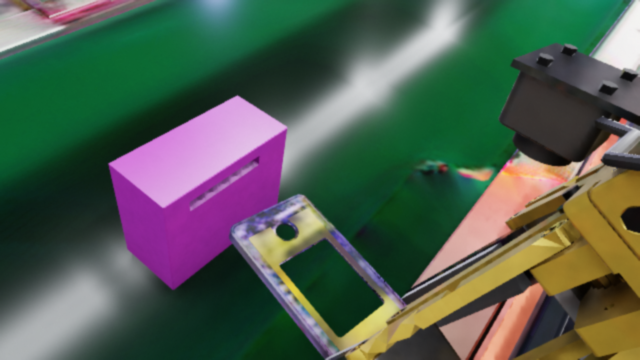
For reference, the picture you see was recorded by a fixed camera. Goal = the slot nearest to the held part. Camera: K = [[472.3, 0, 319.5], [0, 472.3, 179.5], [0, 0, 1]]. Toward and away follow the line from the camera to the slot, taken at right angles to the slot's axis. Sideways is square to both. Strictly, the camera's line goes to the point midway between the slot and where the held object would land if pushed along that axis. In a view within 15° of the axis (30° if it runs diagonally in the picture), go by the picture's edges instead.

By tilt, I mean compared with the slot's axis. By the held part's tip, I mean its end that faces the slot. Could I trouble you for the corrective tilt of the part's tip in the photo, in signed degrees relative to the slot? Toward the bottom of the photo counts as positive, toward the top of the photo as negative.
+11°

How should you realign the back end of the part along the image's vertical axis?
Tilt it up

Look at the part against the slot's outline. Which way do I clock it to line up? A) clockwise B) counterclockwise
B

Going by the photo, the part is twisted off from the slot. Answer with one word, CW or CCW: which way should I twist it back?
CCW
